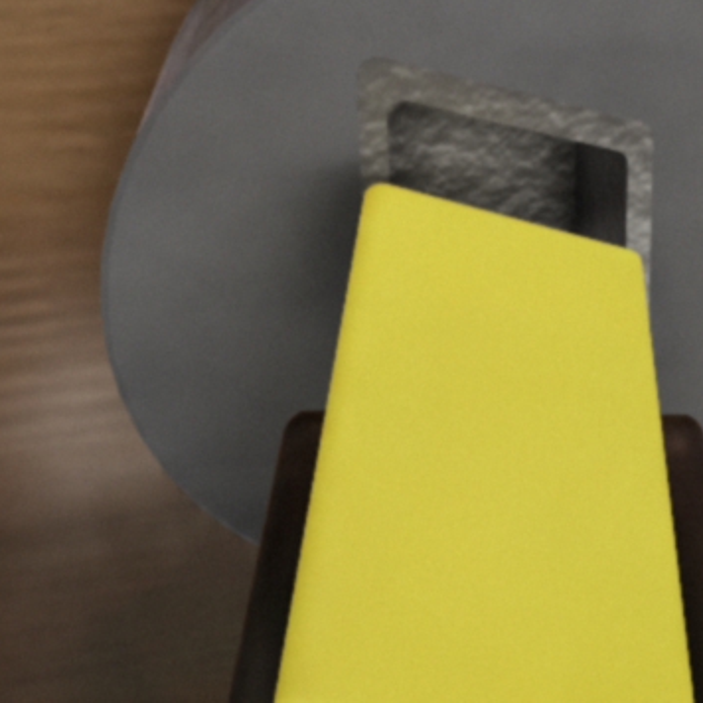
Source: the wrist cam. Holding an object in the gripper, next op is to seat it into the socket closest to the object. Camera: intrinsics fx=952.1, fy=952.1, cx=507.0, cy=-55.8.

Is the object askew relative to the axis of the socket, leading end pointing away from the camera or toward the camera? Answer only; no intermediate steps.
toward

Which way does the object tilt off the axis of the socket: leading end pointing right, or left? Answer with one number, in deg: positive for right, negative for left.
16

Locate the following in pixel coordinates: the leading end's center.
[505, 335]

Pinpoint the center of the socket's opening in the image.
[514, 281]

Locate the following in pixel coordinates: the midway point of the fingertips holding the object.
[500, 458]

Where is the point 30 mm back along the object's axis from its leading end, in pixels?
[498, 671]

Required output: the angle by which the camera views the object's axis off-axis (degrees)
57 degrees

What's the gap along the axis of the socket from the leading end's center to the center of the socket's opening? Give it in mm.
12.6 mm

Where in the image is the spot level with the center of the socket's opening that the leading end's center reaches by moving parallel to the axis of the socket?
[485, 266]

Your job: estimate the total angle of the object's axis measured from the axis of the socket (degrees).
23 degrees
